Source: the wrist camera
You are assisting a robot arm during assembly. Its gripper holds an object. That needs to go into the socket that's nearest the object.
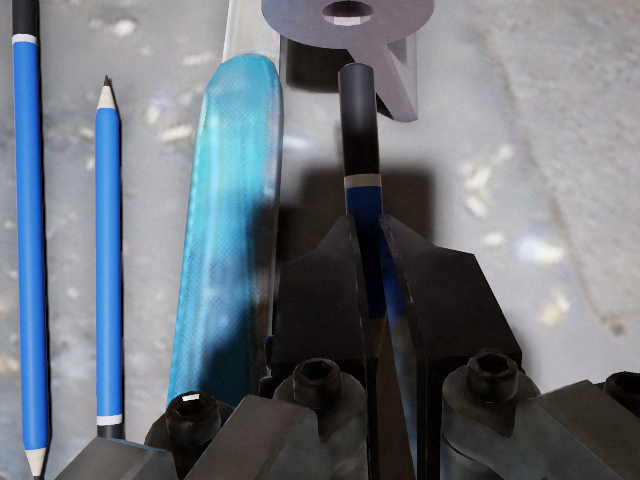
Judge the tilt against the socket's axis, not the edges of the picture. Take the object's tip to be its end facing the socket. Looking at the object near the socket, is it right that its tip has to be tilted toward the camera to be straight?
No

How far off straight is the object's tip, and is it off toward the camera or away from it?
4°, toward the camera

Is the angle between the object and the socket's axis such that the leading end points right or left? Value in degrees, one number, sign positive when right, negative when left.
-3

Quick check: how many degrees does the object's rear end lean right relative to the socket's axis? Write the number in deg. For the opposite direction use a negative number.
3

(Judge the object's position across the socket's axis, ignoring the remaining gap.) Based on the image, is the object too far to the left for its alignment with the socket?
No

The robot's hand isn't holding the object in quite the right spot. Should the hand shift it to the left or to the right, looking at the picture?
It should shift it to the left.

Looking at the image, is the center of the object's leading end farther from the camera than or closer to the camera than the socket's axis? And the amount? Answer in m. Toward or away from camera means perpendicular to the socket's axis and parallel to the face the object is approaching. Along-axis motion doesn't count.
farther, 0.0016 m

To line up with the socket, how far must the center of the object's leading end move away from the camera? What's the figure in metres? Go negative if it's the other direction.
-0.0016
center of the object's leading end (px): x=355, y=64
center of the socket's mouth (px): x=347, y=13
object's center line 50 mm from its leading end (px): x=370, y=305
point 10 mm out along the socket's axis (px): x=347, y=59
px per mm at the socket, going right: 4.8
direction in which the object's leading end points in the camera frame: [-0.06, -1.00, 0.05]
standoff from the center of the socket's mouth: 0.0105 m
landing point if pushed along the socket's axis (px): x=355, y=16
